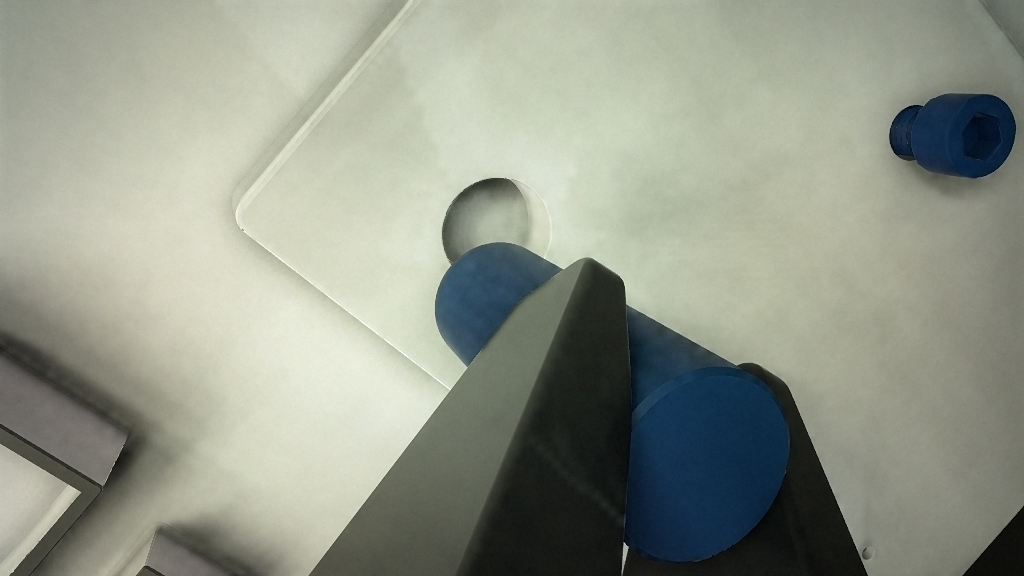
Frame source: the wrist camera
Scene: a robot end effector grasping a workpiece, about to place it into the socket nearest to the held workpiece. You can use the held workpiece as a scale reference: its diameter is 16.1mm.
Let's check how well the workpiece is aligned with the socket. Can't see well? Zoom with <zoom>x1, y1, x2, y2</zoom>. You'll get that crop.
<zoom>290, 0, 820, 530</zoom>
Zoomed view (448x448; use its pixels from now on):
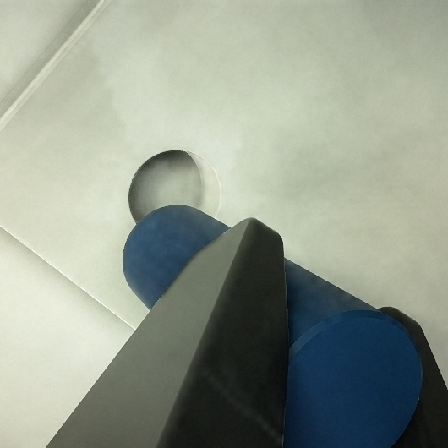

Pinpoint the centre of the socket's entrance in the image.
[175, 197]

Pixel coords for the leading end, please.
[173, 256]

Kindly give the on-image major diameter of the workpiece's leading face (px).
106 px

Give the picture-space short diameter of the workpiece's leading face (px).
96 px

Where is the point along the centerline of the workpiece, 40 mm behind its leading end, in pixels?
[300, 358]

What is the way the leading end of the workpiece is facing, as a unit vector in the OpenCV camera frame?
[-0.34, -0.24, 0.91]

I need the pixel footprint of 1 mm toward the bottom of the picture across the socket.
5.5

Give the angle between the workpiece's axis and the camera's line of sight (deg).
24°

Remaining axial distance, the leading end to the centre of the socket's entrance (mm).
21.7 mm

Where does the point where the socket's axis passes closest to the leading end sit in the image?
[207, 221]

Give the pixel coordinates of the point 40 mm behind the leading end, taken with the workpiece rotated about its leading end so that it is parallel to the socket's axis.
[261, 355]

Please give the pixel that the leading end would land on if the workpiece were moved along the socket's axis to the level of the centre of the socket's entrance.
[146, 226]

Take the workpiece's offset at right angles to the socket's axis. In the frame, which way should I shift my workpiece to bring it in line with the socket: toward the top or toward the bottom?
top

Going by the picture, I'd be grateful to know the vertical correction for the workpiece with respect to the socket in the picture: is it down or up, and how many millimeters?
Up, 5.2 mm

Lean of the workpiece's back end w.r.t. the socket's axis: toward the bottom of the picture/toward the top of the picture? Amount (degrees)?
Down, 1°

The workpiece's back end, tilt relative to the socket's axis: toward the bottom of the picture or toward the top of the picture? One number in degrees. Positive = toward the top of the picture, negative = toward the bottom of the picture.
-1

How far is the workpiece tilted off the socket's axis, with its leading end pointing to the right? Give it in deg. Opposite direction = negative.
-6

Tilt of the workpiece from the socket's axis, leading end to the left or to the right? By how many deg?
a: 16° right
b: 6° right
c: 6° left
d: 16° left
c

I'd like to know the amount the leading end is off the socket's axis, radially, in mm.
7.4 mm
